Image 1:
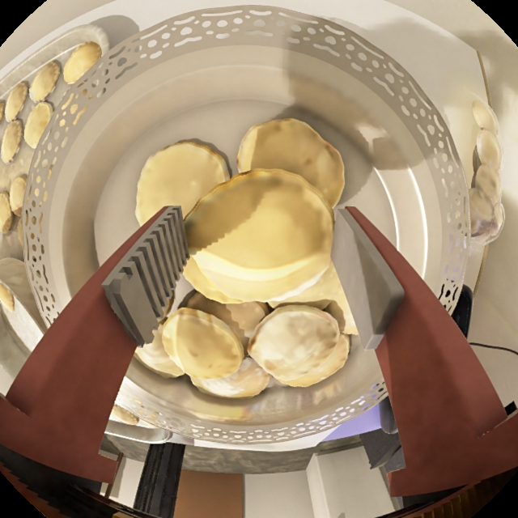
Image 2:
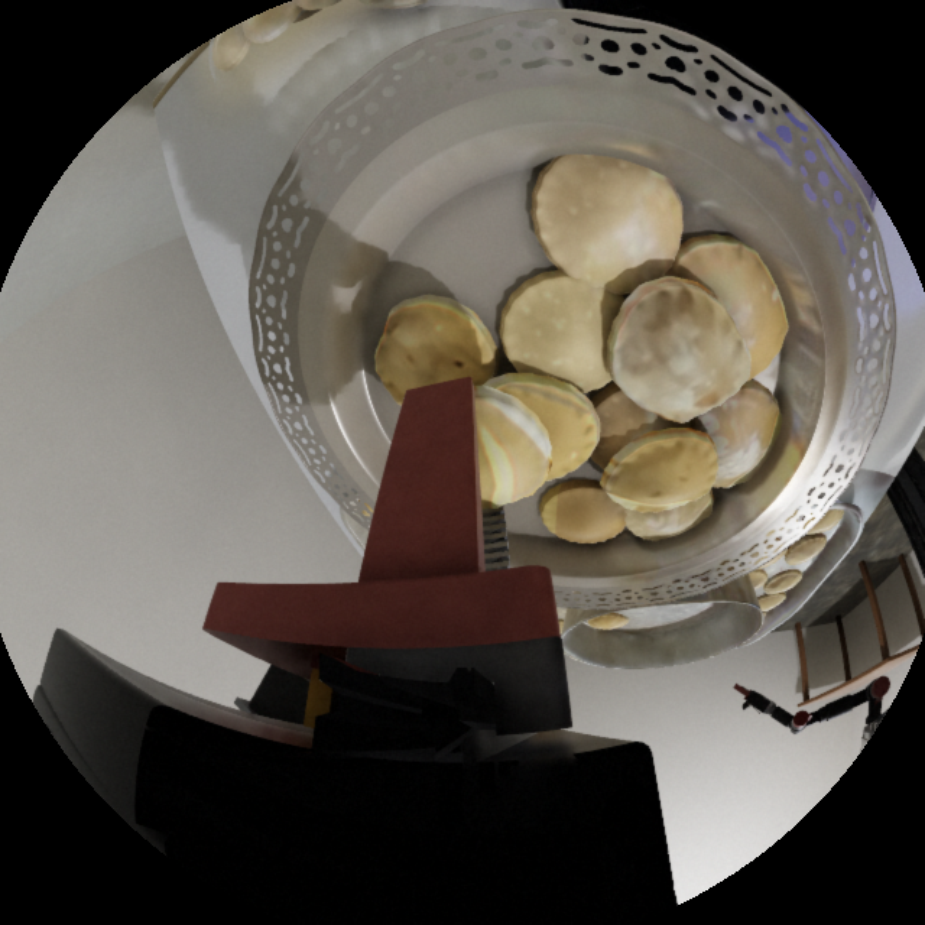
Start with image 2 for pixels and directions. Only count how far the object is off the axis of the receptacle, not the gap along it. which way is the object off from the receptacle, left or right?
left
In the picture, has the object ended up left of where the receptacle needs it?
Yes
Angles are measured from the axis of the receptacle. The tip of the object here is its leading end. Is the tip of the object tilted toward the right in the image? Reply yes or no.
no
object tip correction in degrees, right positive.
6
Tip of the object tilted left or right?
Left
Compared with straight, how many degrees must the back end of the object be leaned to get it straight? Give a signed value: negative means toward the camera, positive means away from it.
-2°
